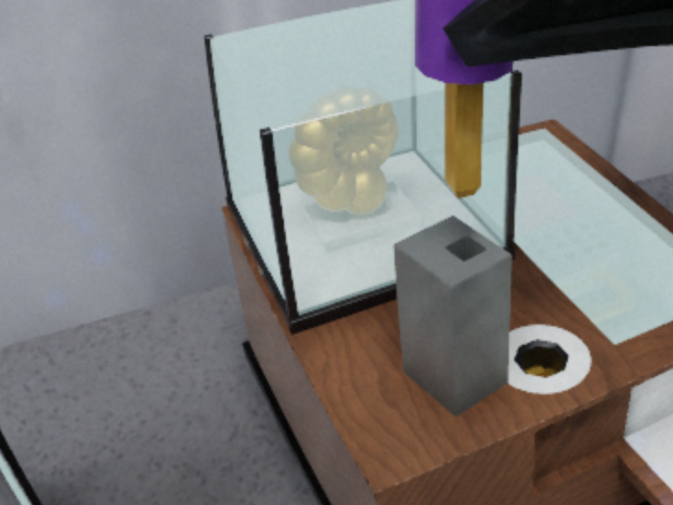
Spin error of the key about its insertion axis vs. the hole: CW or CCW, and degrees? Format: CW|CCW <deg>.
CW 17
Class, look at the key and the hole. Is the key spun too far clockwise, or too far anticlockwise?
clockwise
